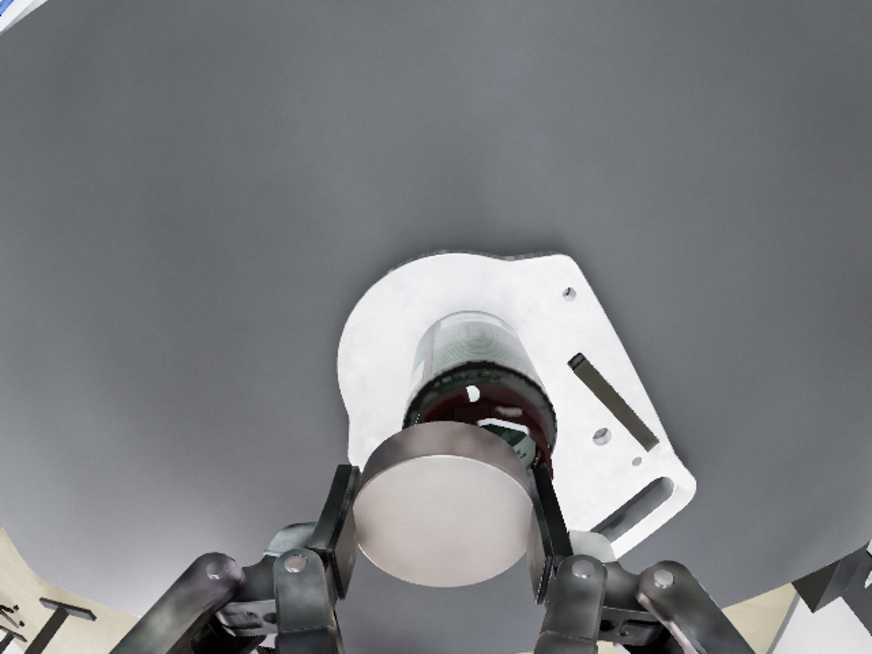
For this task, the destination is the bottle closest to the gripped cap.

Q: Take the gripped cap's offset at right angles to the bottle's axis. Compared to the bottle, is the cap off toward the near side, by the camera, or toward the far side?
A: Toward the near side, 3.2 mm.
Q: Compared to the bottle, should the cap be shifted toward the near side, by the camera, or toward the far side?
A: Toward the far side, 3.2 mm.
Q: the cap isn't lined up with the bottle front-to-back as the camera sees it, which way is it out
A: forward, toward the camera
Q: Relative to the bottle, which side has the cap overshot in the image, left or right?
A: Left
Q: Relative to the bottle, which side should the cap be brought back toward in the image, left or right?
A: Right
